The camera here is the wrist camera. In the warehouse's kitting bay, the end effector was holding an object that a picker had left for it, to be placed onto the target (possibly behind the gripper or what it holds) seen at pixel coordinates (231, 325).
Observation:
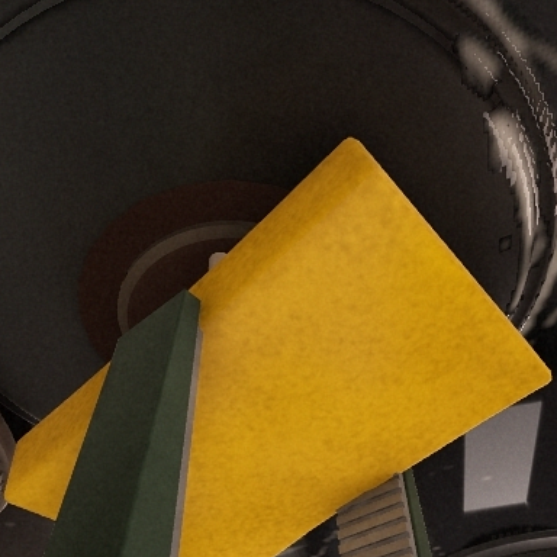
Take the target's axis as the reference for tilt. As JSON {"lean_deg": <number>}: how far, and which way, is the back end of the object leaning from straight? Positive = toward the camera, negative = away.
{"lean_deg": 5.0}

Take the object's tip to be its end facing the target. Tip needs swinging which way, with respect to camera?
Toward the camera.

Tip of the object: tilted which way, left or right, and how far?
6.4° to the left

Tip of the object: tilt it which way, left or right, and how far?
6.4° to the right

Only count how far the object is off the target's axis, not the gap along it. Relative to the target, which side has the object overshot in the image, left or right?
Right

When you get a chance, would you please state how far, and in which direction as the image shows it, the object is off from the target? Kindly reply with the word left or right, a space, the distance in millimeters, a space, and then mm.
right 11 mm

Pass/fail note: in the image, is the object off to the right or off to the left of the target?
Off to the right

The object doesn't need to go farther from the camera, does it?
No, it doesn't.

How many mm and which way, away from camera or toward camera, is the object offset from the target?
5 mm away from the camera.

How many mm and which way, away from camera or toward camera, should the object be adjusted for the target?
5 mm toward the camera.
